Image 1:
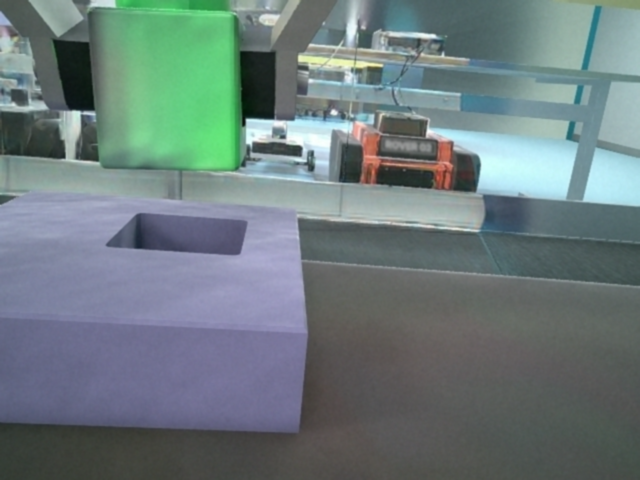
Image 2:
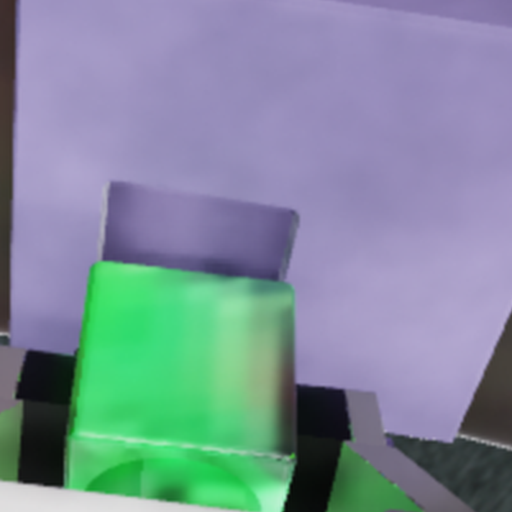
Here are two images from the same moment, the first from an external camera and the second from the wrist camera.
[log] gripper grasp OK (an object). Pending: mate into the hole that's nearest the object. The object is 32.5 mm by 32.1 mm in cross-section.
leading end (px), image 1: (181, 161)
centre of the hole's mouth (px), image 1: (184, 232)
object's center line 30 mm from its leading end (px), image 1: (175, 37)
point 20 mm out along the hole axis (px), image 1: (185, 159)
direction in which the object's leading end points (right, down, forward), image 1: [-0.03, 0.96, 0.28]
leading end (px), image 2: (183, 336)
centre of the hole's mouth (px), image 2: (190, 266)
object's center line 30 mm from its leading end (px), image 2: (173, 486)
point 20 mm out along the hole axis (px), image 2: (178, 350)
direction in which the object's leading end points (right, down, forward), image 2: [0.08, -0.78, 0.62]
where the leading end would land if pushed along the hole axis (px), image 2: (195, 252)
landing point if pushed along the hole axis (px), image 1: (180, 235)
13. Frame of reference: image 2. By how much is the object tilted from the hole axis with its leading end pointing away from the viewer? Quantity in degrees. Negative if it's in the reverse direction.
-1
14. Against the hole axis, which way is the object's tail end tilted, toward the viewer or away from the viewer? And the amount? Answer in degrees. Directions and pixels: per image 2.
away, 1°
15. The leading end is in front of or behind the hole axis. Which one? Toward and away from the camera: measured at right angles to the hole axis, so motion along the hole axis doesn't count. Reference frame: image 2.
in front
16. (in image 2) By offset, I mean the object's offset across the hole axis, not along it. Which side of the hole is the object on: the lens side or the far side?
the lens side
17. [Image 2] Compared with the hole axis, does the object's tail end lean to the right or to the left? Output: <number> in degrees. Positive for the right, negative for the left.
+3
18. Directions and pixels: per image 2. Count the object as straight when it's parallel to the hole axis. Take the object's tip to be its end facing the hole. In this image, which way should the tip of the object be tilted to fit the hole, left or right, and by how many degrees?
Right, 3 degrees
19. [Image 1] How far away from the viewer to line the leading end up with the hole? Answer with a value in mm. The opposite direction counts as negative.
+3
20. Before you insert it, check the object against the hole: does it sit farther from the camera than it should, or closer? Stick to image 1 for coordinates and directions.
Closer
